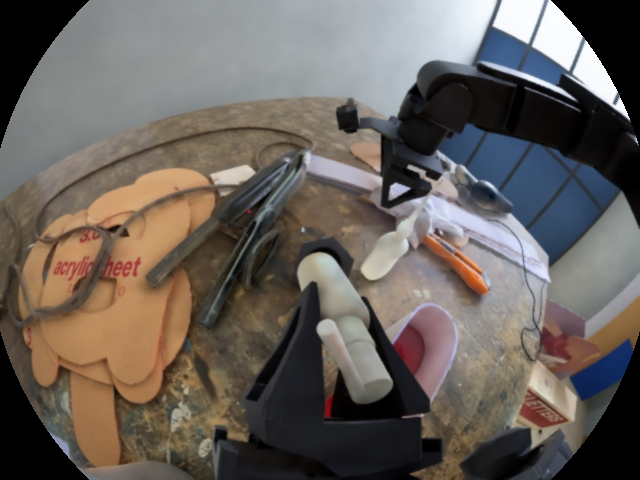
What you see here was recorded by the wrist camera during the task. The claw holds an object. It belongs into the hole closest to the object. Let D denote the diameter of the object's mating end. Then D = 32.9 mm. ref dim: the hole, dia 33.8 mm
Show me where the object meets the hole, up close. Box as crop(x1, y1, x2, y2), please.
crop(200, 230, 390, 420)
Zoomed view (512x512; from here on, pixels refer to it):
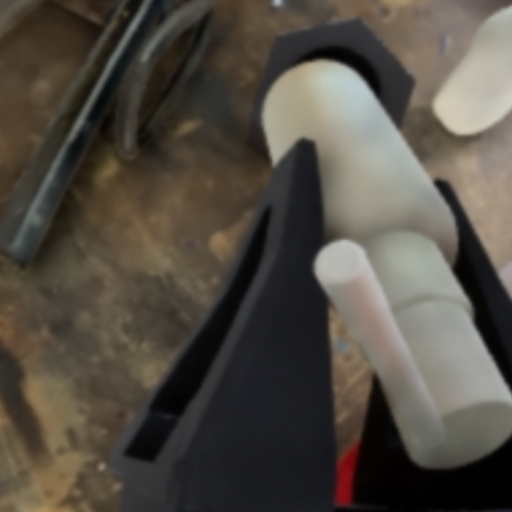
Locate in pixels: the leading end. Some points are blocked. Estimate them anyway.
[317, 110]
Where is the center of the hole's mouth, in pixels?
[333, 98]
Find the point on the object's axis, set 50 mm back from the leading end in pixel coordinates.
[357, 201]
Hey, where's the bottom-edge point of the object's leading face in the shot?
[314, 158]
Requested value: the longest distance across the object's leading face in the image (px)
109 px
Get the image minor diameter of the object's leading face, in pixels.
97 px
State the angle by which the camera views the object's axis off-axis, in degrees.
27 deg
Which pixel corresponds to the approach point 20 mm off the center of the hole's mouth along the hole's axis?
[339, 106]
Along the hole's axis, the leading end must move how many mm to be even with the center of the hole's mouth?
Unclear from nearly end-on: probably 0 to 18 mm. A side view would settle it.
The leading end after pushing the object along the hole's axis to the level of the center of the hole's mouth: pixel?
[315, 104]
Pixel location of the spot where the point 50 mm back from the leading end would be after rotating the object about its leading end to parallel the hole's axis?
[328, 140]
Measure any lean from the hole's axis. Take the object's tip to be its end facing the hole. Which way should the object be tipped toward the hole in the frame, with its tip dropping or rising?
dropping
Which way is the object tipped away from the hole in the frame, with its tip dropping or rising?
rising
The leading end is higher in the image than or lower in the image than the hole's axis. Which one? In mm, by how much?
lower, 1.8 mm
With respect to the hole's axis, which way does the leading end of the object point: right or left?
left
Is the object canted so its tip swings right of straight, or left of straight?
Left
